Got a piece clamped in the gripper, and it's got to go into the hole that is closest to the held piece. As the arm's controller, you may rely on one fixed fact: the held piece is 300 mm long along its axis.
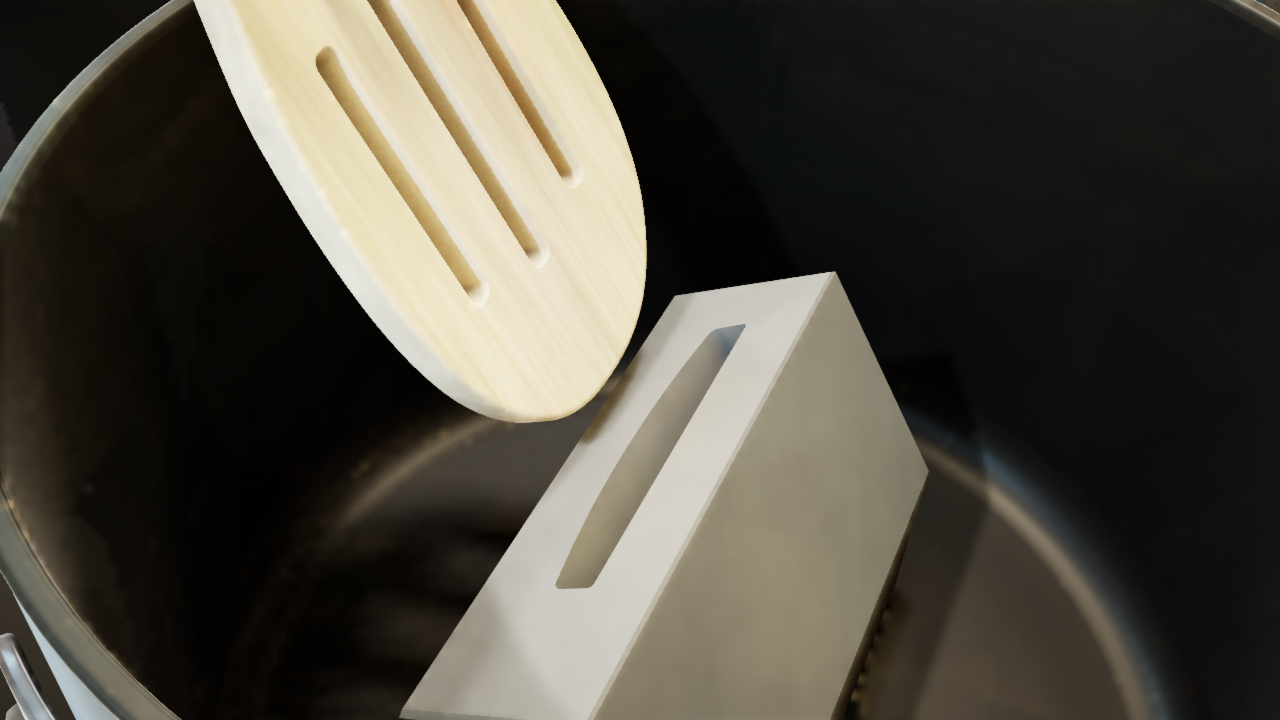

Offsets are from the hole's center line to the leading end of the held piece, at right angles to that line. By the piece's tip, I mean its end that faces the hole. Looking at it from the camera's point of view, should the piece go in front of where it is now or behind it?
front
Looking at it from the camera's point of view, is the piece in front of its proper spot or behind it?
behind
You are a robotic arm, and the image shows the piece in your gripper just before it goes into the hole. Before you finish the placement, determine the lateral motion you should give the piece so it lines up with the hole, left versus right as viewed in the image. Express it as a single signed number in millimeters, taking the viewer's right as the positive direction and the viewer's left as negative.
+1.2 mm
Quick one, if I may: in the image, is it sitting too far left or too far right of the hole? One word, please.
left
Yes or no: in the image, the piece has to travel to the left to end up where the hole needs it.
No
